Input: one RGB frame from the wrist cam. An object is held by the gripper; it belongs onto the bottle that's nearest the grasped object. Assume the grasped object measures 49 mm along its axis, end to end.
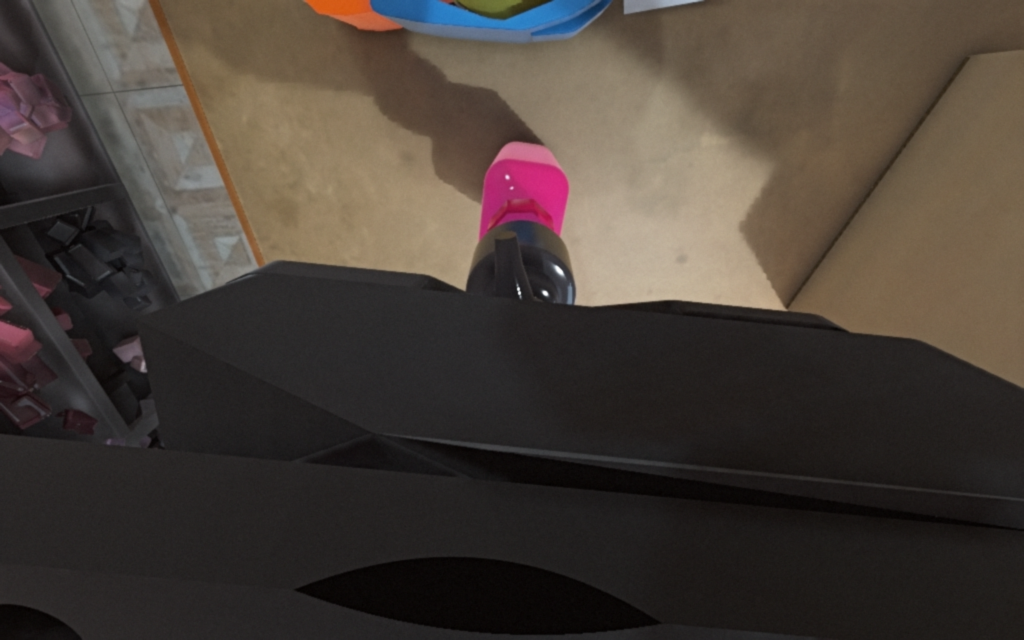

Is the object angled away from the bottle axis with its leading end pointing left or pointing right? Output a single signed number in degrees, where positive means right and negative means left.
-0.7
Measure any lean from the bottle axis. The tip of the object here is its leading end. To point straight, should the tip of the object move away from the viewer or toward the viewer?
away
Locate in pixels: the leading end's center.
[521, 267]
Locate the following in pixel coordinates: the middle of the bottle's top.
[521, 242]
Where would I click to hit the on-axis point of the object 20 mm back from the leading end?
[520, 295]
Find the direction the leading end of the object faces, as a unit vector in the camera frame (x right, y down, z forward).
[0.02, -0.55, 0.83]
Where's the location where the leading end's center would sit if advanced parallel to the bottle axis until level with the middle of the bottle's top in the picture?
[521, 242]
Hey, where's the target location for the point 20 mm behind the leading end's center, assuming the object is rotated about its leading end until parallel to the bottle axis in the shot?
[520, 290]
